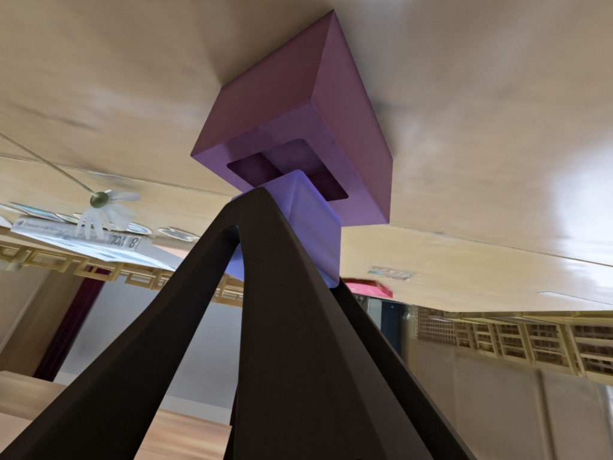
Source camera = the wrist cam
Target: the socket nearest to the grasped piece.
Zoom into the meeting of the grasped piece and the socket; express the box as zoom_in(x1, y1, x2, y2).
zoom_in(150, 60, 400, 310)
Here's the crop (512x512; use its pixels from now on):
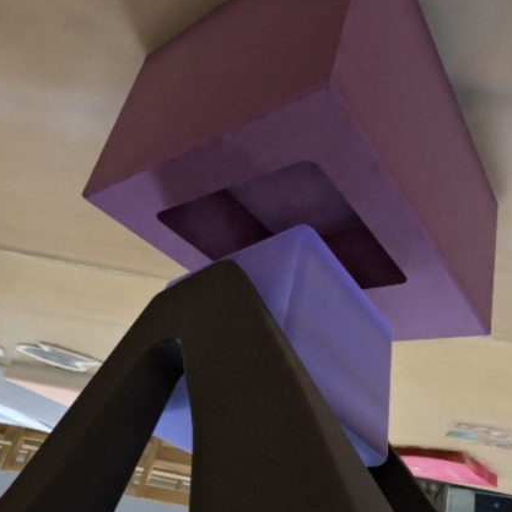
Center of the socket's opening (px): (284, 249)
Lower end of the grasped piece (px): (283, 303)
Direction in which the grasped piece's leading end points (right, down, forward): [0.12, -0.83, 0.54]
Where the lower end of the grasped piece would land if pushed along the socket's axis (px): (292, 264)
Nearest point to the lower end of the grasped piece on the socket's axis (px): (274, 290)
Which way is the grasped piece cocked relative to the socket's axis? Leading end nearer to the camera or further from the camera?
Further
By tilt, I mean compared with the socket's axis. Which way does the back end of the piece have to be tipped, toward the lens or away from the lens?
Away from the lens
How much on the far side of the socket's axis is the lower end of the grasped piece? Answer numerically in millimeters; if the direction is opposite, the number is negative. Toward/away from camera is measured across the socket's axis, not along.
4.1
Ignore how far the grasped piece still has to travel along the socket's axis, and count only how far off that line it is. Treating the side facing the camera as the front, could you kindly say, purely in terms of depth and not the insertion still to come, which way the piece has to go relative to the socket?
Toward the front
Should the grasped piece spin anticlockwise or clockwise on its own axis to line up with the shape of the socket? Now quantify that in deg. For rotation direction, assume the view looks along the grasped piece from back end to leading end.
Clockwise, 1°
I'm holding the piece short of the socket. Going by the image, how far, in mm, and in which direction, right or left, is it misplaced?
2.0 mm, right
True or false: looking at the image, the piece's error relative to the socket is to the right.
True
